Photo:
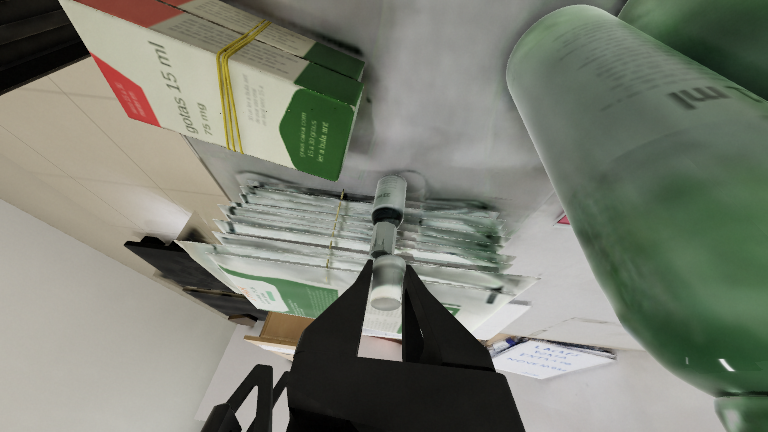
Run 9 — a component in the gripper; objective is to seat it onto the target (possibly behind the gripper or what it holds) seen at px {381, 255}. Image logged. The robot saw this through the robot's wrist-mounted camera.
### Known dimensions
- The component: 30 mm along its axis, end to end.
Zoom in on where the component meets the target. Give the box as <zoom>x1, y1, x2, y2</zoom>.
<zoom>330, 230, 430, 330</zoom>
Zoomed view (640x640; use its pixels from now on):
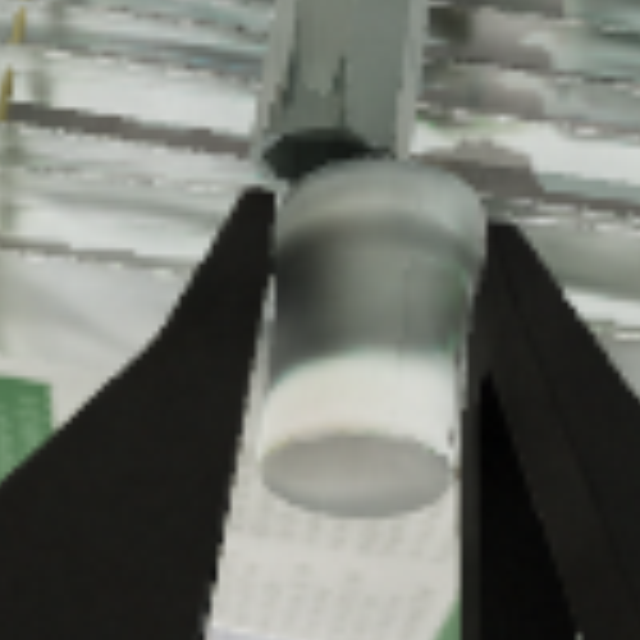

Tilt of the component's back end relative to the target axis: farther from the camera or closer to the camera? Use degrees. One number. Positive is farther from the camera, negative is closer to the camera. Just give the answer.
-10

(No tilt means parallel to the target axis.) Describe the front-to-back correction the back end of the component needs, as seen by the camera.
Leaning away from the camera

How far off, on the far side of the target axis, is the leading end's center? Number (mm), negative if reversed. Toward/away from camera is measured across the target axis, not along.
0.2

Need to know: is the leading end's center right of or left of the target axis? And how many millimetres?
Right, 6.1 mm

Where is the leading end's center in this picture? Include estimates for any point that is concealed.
(380, 214)

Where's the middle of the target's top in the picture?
(328, 165)

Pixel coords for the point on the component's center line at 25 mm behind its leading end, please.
(359, 432)

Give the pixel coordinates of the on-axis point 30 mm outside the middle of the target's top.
(290, 444)

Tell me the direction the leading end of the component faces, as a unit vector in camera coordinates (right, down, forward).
[0.09, -0.66, 0.74]

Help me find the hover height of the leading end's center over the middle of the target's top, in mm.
4.8 mm

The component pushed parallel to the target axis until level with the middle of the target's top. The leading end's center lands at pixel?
(384, 173)

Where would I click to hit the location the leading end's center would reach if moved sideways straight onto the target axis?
(322, 206)

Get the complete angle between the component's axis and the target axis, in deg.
10°
